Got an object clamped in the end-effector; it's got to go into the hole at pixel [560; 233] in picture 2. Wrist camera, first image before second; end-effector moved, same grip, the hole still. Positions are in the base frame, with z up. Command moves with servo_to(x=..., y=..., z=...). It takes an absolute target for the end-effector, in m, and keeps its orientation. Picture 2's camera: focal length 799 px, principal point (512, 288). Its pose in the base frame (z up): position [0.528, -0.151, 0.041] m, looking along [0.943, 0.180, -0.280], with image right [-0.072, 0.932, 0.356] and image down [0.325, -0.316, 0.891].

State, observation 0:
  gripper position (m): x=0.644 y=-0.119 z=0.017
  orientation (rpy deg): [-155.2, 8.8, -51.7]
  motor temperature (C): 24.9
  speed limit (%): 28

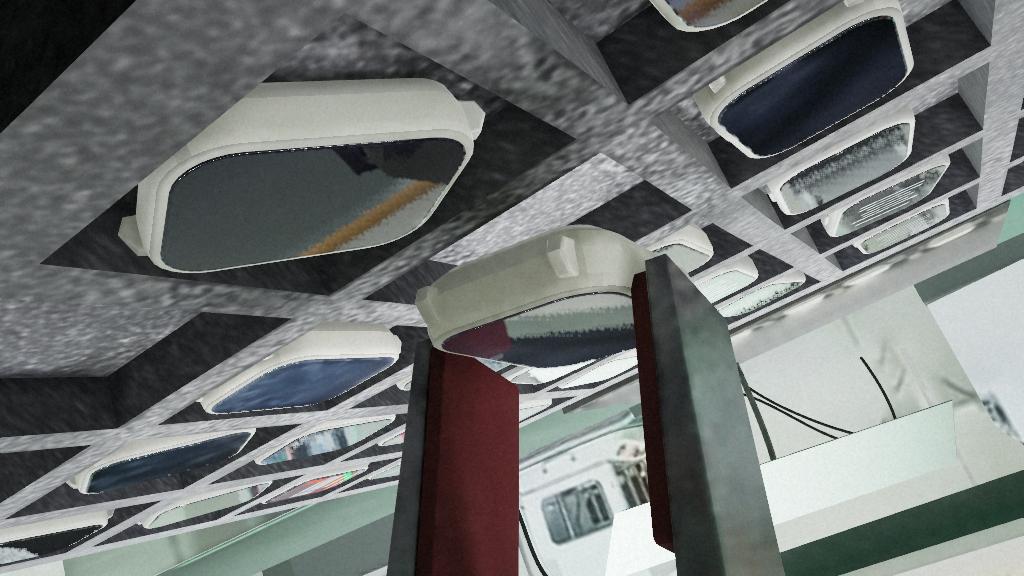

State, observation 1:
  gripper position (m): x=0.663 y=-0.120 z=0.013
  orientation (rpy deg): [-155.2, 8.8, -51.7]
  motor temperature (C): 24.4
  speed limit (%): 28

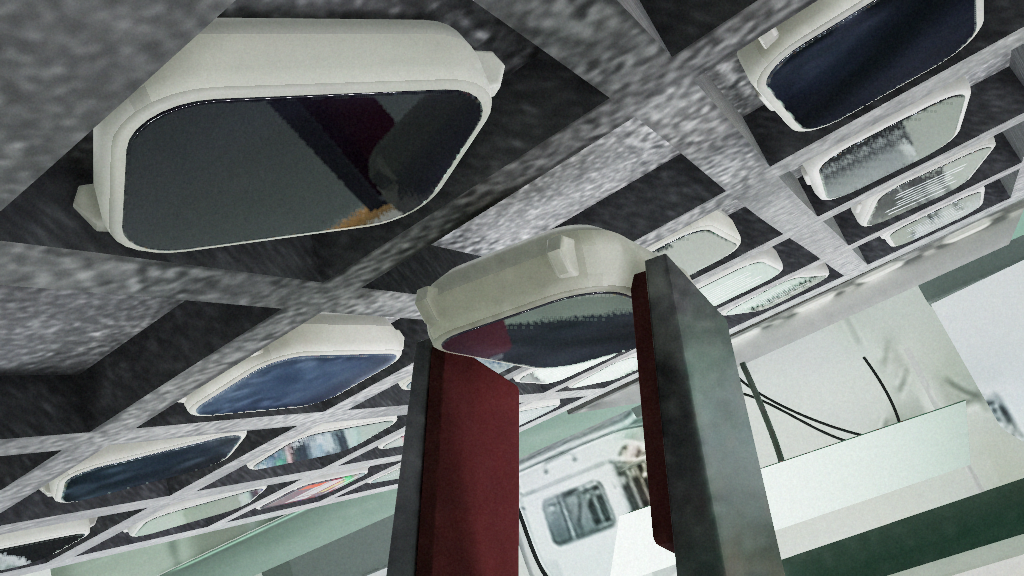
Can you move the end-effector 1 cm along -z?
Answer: servo_to(x=0.663, y=-0.120, z=0.003)
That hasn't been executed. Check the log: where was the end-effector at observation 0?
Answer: x=0.644 y=-0.119 z=0.017
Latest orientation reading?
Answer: [-155.2, 8.8, -51.7]
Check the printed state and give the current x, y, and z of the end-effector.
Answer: x=0.663 y=-0.120 z=0.013
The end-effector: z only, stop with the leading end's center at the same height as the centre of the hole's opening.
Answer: servo_to(x=0.663, y=-0.120, z=0.002)
